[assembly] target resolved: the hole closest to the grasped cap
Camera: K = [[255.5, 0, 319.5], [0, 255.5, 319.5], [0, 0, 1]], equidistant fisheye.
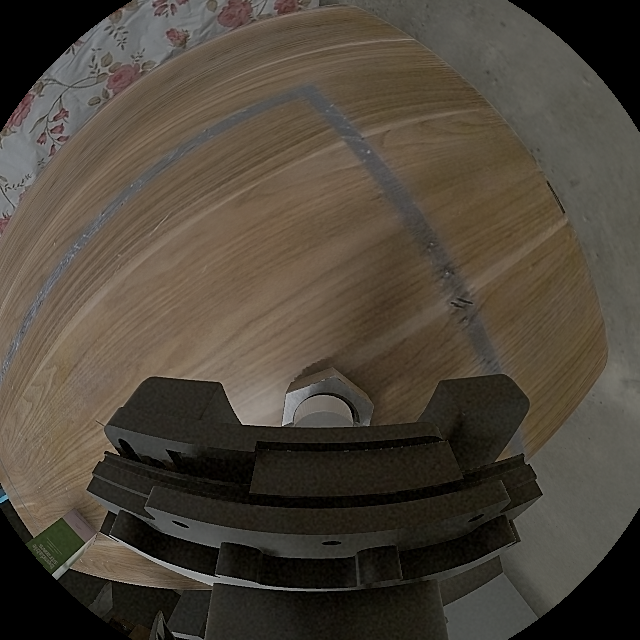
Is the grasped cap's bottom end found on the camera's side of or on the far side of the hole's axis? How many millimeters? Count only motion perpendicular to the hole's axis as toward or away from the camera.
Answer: 5.8 mm to the camera's side
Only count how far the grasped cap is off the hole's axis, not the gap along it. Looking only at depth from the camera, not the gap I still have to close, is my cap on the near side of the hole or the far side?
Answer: It's on the near side.
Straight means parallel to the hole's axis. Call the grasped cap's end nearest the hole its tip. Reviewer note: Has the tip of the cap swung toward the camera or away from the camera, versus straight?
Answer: The tip has swung 13° toward the camera.
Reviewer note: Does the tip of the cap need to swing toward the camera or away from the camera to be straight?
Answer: The tip needs to swing 13° away from the camera.
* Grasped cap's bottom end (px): (323, 419)
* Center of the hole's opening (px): (326, 424)
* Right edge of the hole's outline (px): (356, 422)
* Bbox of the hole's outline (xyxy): [295, 395, 356, 450]
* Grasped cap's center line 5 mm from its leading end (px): (323, 423)
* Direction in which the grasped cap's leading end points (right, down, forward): [-0.01, -0.22, 0.98]
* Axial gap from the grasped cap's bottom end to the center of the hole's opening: 5.5 mm
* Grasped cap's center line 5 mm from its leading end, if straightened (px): (323, 422)
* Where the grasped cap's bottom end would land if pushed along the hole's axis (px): (323, 416)
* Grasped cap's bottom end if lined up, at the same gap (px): (326, 427)
